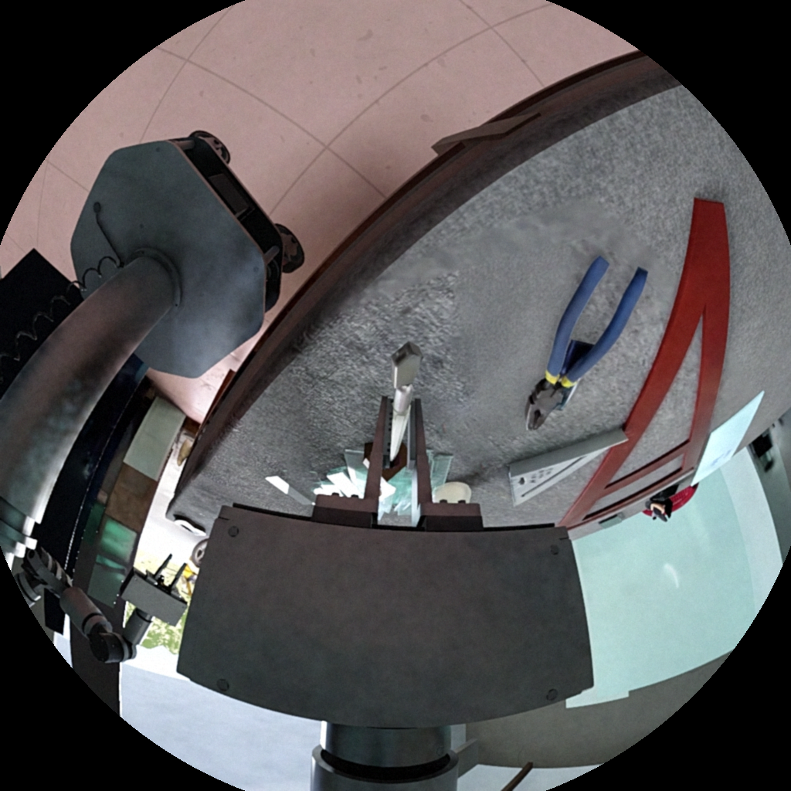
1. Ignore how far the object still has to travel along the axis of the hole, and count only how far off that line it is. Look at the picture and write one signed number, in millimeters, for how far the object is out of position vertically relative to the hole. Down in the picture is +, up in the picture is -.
-2.1 mm

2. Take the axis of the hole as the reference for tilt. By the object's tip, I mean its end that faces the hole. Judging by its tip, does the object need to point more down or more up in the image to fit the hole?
up

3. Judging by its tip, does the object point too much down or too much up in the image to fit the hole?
down

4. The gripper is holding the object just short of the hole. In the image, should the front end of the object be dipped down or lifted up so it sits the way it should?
up

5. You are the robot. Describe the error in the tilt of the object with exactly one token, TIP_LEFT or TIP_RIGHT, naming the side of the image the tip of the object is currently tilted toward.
TIP_RIGHT
